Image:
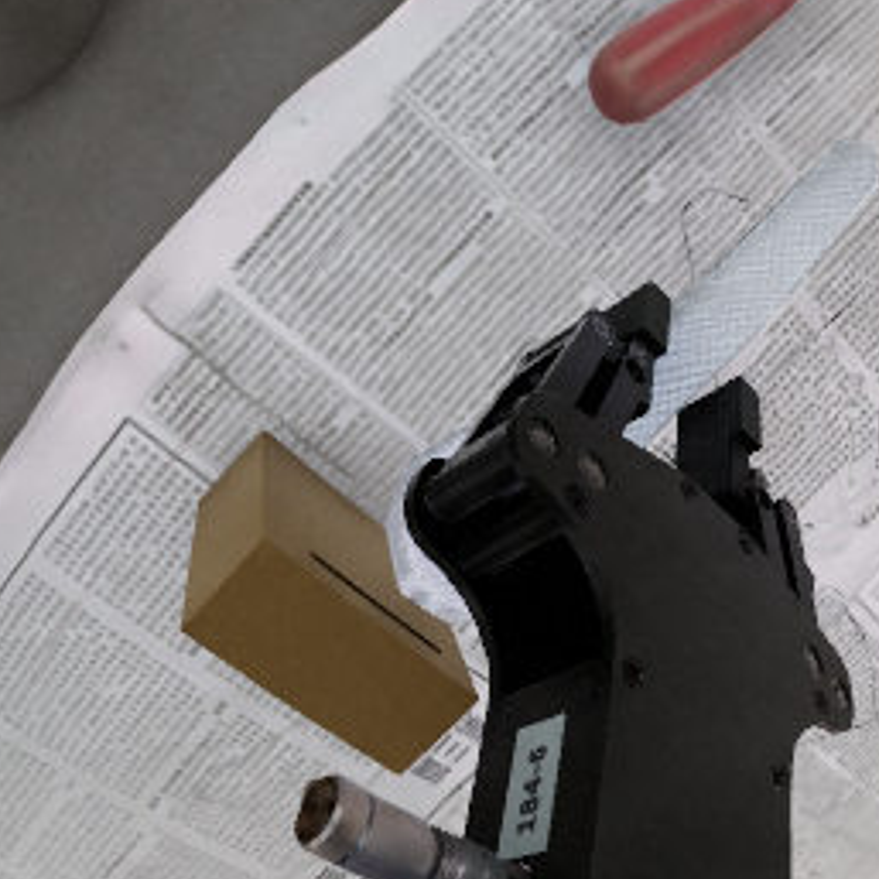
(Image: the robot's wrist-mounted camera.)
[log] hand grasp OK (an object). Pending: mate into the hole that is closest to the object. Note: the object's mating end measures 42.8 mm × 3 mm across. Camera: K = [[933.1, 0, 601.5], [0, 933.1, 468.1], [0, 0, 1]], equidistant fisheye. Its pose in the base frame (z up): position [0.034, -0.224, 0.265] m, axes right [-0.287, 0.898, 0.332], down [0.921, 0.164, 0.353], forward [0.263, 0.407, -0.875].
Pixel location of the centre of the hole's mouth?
(377,605)
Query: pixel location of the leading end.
(420,606)
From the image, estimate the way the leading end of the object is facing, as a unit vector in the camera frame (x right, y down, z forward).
[-0.71, 0.70, 0.12]
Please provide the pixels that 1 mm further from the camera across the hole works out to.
1.2
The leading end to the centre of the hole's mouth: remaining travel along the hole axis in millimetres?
9.3 mm
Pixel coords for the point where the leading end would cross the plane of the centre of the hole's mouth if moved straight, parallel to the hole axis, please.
(393,633)
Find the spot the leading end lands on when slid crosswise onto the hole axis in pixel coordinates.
(403,578)
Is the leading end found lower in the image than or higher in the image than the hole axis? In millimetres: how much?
lower, 7.3 mm
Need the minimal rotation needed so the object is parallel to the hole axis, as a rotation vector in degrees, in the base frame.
[-3, -5, -3]
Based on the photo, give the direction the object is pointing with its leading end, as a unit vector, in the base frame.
[0.88, -0.47, -0.09]
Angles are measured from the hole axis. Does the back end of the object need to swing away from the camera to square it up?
Yes
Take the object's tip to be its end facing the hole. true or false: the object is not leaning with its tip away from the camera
false
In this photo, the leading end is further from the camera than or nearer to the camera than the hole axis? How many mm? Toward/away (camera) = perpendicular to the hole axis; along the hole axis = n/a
Unclear from this view: probably between 15.0 mm nearer and 2.0 mm nearer. I'd look again from closer, or from another side.
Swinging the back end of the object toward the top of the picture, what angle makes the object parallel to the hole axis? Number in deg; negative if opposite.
0
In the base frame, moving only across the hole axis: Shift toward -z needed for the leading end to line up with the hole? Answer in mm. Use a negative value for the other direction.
+9.7
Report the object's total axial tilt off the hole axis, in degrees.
6 degrees
